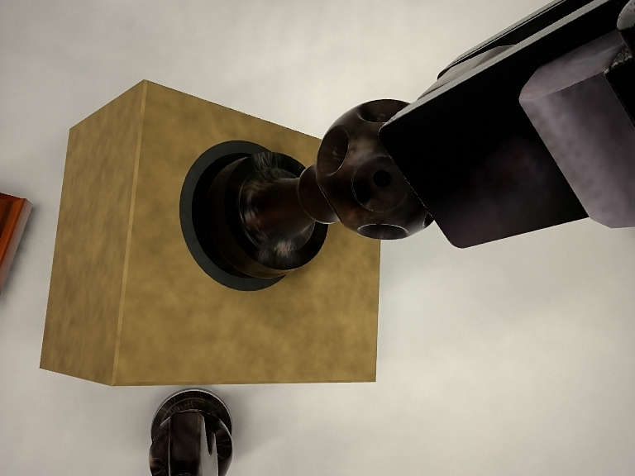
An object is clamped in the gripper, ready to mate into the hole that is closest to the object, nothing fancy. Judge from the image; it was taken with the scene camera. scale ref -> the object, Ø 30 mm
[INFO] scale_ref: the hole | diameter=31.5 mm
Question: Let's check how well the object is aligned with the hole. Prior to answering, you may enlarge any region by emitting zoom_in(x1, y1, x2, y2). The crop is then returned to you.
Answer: zoom_in(130, 20, 520, 410)
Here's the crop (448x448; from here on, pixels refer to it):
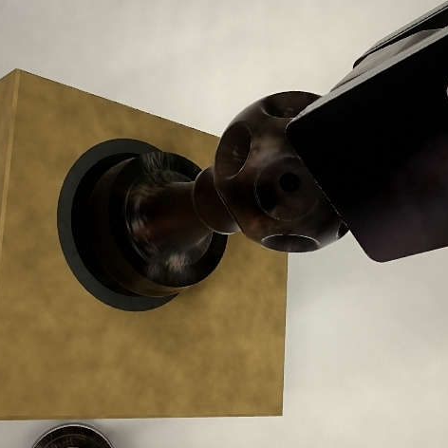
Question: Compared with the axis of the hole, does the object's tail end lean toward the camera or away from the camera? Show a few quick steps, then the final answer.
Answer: Leading end at (150, 227)
30 mm back along its center line: (232, 191)
If it were straight, that would be at (246, 208)
The difference has a component of 9.4 px toward the camera
At about 4.0 px/mm, that's 9.4 / 4.0 = 2.4 mm
Its tail end leans asin(2.4 / 30) = 5° that way, so its leading end points away from the camera
Final answer: toward
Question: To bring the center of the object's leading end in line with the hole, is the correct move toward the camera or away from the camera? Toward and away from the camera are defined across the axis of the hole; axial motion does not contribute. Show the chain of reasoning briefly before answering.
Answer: Leading end at (150, 227), hole at (135, 224)
Gap along the axis ≈ 3.8 mm
Pushed straight in, it lands at (139, 229)
Its miss has a component of 2.8 px away from the camera
Scale that way ≈ 3.77 px/mm
Offset = 2.8 / 3.77 = 0.7 mm
Final answer: toward
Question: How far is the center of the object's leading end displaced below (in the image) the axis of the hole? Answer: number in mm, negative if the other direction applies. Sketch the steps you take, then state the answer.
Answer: Leading end at (150, 227), hole at (135, 224)
Gap along the axis ≈ 3.8 mm
Pushed straight in, it lands at (139, 229)
Its miss has a component of 6.2 px down in the image
Scale that way ≈ 4.6 px/mm
Offset = 6.2 / 4.6 = 1.3 mm
Final answer: 1.3
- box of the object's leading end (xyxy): [85, 160, 208, 297]
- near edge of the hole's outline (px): (72, 236)
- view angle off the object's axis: 32°
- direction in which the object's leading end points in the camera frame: [-0.57, 0.19, 0.80]
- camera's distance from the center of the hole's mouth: 14.8 cm
